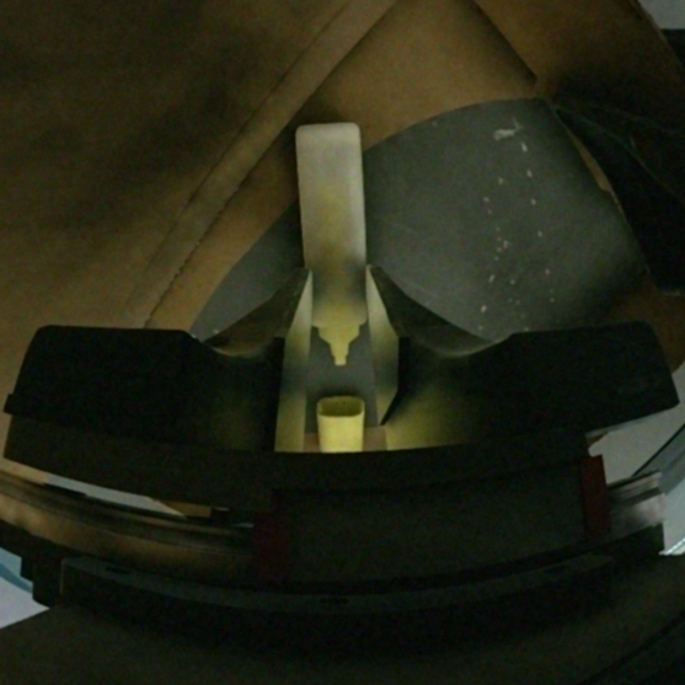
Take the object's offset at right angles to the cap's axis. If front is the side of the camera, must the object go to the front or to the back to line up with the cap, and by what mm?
To the back, 9.0 mm.

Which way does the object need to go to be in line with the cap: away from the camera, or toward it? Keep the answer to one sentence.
It needs to go away from the camera.

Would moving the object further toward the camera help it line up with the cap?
No

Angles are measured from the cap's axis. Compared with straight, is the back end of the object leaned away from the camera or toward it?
Away from the camera
